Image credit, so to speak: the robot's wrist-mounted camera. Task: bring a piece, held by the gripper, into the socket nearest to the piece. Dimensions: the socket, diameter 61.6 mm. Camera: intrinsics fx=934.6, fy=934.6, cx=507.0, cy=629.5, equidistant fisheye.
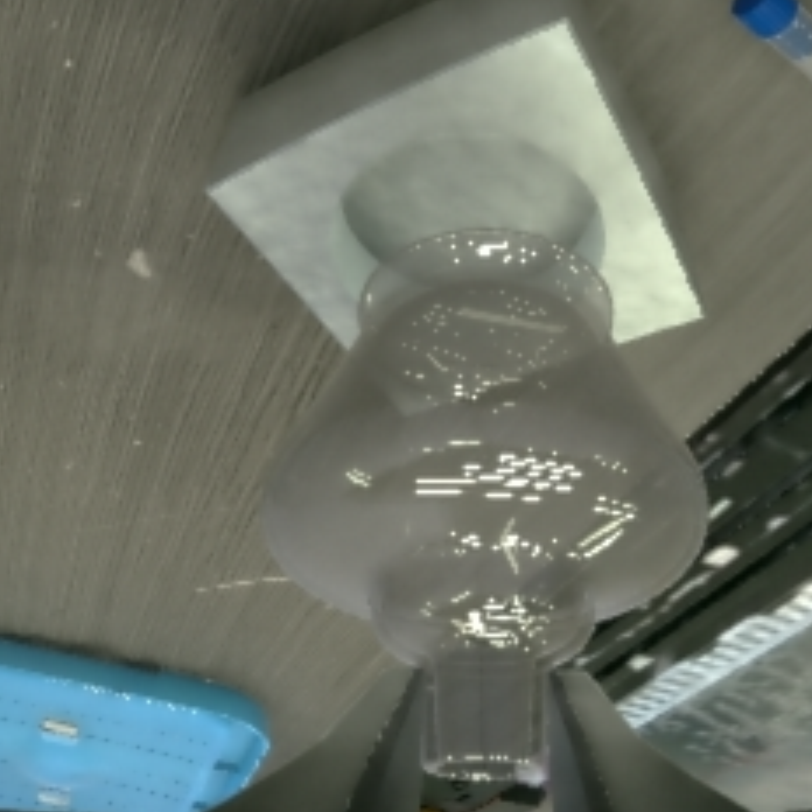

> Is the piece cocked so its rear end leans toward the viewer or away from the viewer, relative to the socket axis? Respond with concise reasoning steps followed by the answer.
Leading end at (486, 309)
50 mm back along its center line: (482, 538)
If it were straight, that would be at (486, 511)
The difference has a component of 30.3 px away from the viewer
At about 3.45 px/mm, that's 30.3 / 3.45 = 8.8 mm
Its rear end leans asin(8.8 / 50) = 10° that way, so its leading end points toward the viewer
Final answer: away

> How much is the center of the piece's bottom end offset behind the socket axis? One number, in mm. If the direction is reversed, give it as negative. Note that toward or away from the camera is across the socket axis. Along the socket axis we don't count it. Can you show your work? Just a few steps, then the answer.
Leading end at (486, 309), socket at (467, 247)
Gap along the axis ≈ 29.2 mm
Pushed straight in, it lands at (486, 223)
Its miss has a component of 24.1 px toward the viewer
Scale that way ≈ 3.53 px/mm
Offset = 24.1 / 3.53 = 6.8 mm
Final answer: -6.8

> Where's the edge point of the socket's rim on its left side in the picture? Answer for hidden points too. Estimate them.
(330, 249)

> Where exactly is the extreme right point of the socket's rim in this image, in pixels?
(605, 250)

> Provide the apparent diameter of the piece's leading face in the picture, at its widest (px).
252 px

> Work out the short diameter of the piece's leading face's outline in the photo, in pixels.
156 px

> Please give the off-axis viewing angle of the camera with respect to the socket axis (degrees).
38 degrees

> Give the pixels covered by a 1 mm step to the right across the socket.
4.5
